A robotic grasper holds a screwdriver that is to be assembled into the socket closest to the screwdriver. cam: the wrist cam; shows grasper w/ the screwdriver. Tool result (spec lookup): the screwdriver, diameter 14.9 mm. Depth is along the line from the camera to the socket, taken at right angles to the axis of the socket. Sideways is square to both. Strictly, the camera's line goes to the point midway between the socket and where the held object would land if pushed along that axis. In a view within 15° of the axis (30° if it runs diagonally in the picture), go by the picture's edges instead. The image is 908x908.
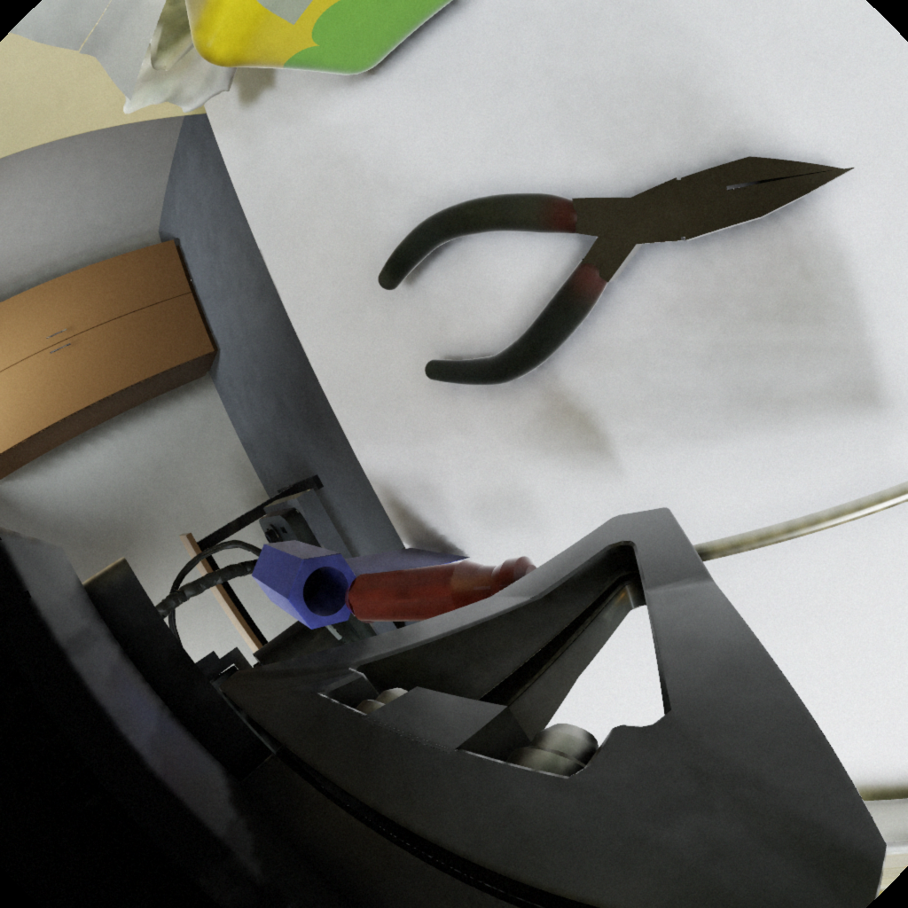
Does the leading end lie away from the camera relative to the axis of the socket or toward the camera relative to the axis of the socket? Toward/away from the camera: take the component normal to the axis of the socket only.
away
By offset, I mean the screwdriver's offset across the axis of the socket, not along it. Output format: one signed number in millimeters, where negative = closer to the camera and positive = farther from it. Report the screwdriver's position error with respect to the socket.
4.5
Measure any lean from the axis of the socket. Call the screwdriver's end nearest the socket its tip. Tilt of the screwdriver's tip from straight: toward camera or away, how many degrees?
Toward, 2.7°
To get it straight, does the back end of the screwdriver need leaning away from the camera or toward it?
Toward the camera
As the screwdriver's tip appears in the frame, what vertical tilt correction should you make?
Tip tilted up
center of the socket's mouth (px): [326, 591]
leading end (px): [355, 598]
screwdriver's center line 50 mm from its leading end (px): [495, 587]
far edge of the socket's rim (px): [346, 600]
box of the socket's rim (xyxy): [303, 566, 348, 616]
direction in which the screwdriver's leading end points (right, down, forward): [-0.78, 0.27, 0.56]
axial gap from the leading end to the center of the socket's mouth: 10.6 mm
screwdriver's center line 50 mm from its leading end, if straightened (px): [475, 643]
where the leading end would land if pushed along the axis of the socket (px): [339, 591]
